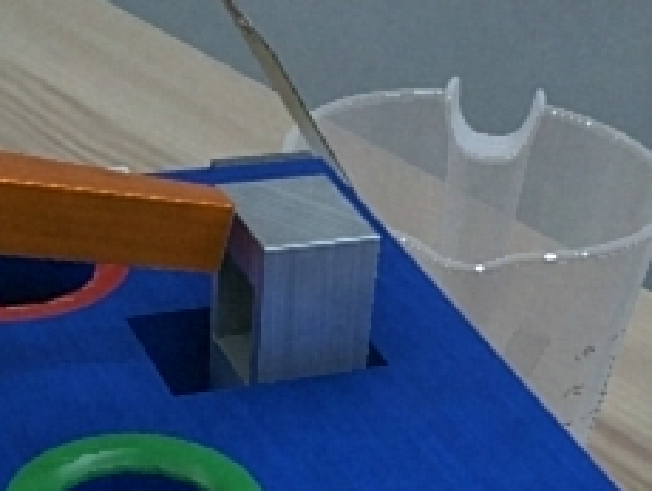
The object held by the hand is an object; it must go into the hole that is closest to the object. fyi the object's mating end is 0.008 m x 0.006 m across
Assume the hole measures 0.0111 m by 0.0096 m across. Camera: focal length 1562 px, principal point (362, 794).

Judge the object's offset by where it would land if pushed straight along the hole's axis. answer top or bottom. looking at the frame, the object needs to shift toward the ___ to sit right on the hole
bottom

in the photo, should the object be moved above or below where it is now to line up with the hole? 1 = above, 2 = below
2

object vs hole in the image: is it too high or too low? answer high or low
high

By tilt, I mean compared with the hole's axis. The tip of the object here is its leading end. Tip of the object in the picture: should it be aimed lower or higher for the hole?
higher

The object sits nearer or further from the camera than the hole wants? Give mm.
Nearer, 4 mm.

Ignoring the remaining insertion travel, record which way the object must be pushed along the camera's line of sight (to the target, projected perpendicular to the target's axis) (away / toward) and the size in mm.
Away, 4 mm

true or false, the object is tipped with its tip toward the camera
false
